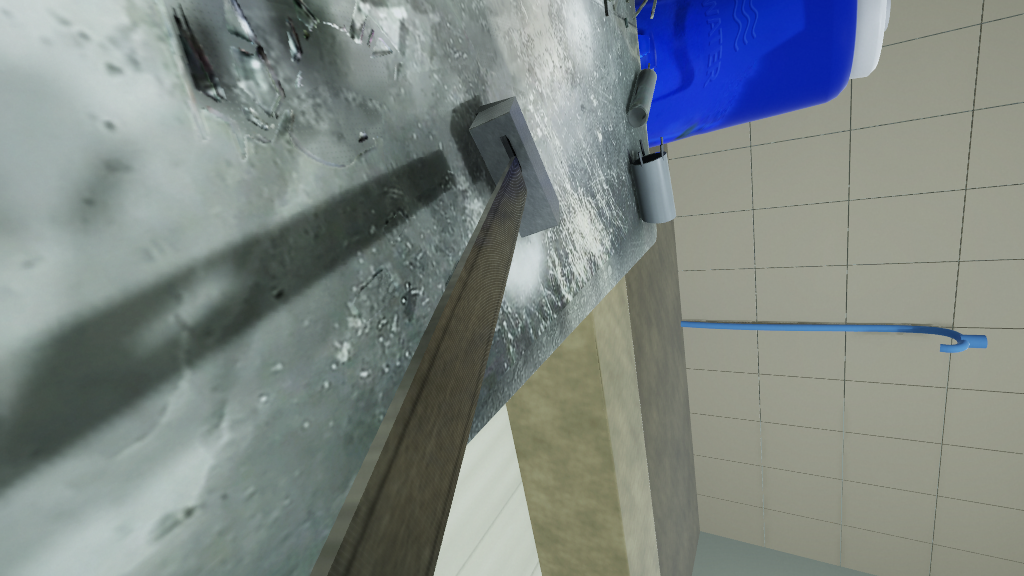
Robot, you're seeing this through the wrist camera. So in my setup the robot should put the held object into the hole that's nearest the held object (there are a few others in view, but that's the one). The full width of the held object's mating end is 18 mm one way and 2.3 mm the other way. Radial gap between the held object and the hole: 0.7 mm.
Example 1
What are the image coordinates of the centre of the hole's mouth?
[511, 155]
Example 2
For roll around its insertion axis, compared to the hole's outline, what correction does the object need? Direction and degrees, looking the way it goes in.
Counterclockwise 6°
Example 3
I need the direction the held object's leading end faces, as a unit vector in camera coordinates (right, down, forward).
[0.13, -0.55, 0.82]
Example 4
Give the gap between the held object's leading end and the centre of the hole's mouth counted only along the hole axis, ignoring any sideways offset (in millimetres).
21.6
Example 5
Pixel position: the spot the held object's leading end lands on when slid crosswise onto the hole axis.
[507, 172]
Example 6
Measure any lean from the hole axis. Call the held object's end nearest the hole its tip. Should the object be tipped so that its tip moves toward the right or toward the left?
Its tip should move toward the left.
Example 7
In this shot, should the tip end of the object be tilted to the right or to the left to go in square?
It should be tilted to the left.
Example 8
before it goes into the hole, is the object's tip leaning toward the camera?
no
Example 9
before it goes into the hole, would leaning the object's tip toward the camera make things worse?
no
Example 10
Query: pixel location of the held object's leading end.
[520, 175]
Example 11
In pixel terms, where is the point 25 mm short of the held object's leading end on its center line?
[512, 197]
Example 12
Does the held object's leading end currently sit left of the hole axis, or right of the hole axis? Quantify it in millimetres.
5.8 mm right
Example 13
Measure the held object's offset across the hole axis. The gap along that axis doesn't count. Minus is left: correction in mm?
-5.8 mm
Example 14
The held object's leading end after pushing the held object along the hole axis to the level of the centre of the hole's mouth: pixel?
[523, 157]
